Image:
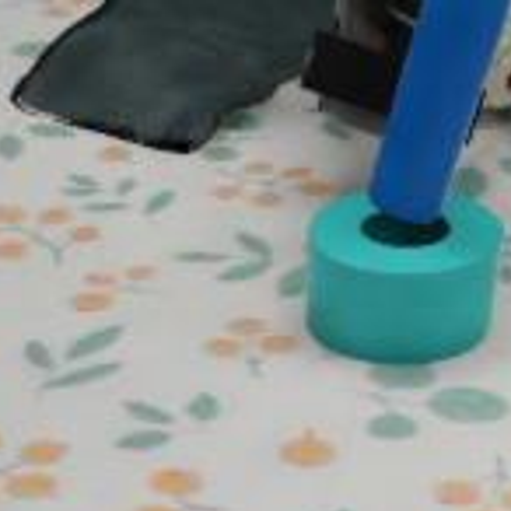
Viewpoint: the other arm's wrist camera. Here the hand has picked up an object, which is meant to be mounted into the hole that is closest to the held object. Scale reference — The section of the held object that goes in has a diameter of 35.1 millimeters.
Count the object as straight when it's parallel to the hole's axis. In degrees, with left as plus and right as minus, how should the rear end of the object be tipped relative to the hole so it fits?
+14°
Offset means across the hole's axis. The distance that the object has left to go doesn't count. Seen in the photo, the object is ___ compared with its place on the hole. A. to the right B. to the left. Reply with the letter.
B
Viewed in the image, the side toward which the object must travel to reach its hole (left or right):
Right
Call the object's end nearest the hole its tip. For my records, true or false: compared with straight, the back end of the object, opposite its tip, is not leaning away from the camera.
False
